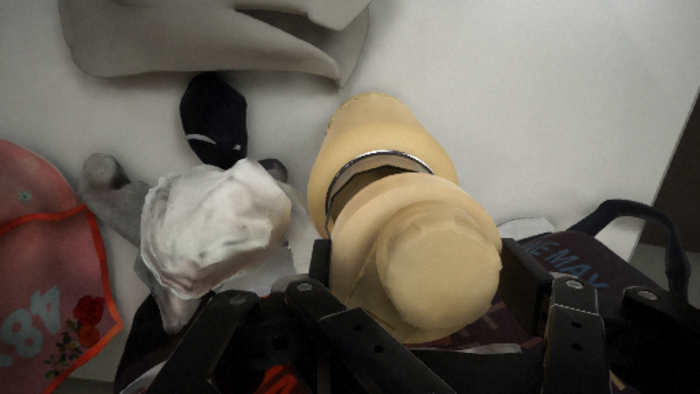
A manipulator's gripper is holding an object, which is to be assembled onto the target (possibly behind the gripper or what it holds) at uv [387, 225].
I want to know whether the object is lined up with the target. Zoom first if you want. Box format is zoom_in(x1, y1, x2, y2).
zoom_in(290, 90, 570, 370)
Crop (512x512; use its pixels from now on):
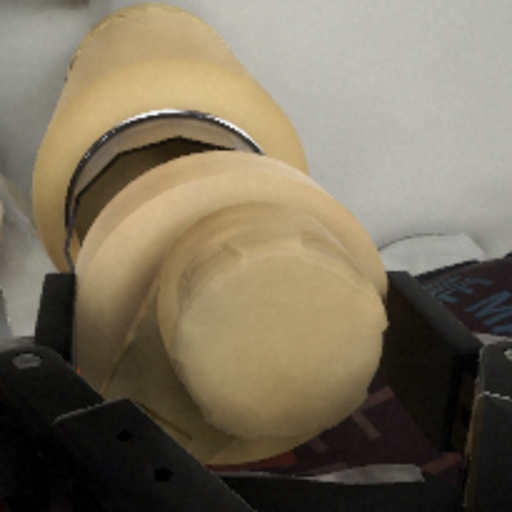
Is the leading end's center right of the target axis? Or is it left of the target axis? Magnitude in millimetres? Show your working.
Leading end at (215, 290), target at (178, 247)
Gap along the axis ≈ 26.2 mm
Pushed straight on, it lands at (204, 247)
Its miss has a component of 25.7 px right
Scale that way ≈ 3.64 px/mm
Offset = 25.7 / 3.64 = 7.1 mm
Answer: Right, 7.1 mm
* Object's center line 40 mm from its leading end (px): (254, 378)
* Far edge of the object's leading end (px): (239, 412)
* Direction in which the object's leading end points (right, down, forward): [-0.05, -0.29, 0.95]
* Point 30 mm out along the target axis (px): (186, 297)
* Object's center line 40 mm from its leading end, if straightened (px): (239, 385)
